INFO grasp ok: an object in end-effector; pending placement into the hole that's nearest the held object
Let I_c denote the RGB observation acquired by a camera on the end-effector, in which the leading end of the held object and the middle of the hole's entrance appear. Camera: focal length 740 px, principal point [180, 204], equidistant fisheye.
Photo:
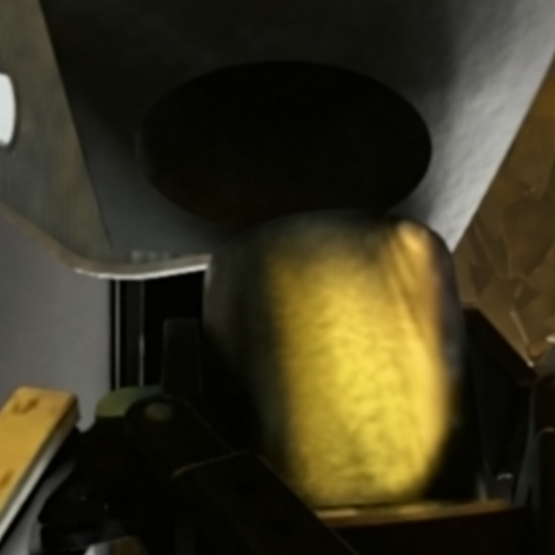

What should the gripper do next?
Tilt the object's back end 4 degrees left and 2 degrees towards the camera, pivoting on its leading end. Shift the object 0.9 cm left and 3.0 cm towards the camera. Then push it straight in.
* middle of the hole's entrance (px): [283, 161]
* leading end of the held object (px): [328, 263]
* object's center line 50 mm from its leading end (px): [340, 483]
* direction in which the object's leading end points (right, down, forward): [0.01, -0.88, 0.48]
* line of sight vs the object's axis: 66 degrees
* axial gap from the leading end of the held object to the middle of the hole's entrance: 0.8 cm
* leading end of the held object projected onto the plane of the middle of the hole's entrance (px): [327, 233]
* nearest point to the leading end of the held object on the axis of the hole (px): [283, 195]
